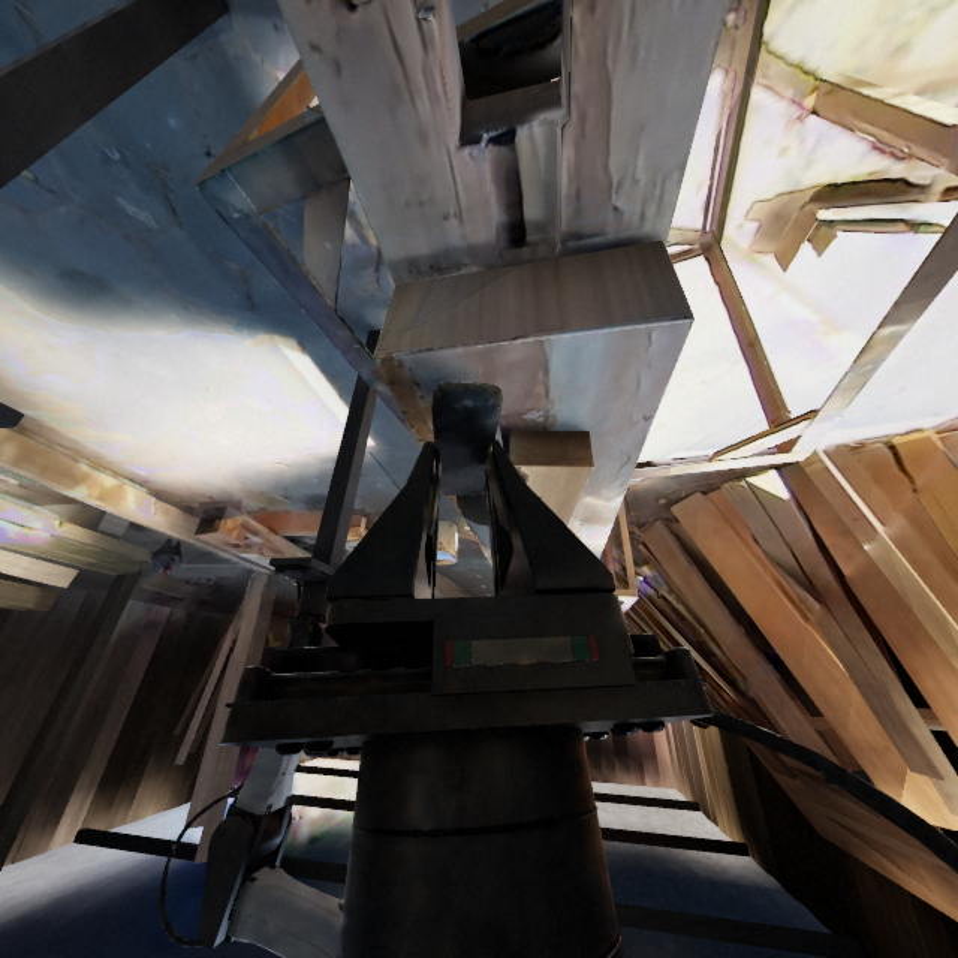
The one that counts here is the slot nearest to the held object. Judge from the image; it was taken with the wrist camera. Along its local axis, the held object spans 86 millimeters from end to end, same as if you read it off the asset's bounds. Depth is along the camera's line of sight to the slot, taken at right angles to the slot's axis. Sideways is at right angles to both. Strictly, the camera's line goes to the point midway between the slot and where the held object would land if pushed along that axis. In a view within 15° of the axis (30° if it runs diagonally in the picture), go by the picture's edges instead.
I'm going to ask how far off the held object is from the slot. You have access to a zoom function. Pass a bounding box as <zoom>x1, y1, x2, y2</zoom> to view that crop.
<zoom>350, 350, 580, 580</zoom>
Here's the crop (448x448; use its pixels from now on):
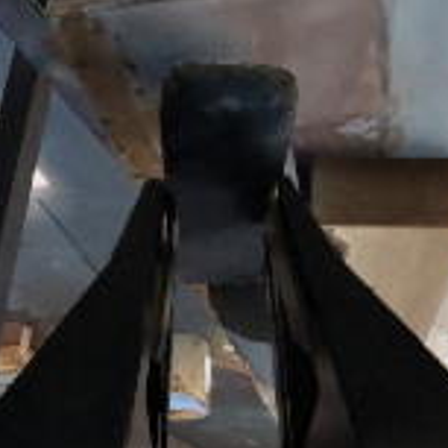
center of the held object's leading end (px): [217, 282]

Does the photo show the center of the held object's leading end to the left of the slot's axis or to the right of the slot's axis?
left

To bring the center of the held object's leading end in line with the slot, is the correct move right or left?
right
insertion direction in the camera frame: [0.22, 0.47, 0.86]
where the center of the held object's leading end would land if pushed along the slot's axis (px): [220, 288]

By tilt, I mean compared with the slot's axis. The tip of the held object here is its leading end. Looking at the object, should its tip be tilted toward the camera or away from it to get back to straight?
toward

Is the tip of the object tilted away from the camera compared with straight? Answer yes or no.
yes

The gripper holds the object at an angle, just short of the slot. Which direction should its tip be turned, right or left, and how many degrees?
Right, 15 degrees

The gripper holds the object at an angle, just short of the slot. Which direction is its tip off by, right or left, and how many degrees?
Left, 15 degrees
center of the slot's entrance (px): [275, 276]
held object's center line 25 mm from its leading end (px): [219, 238]
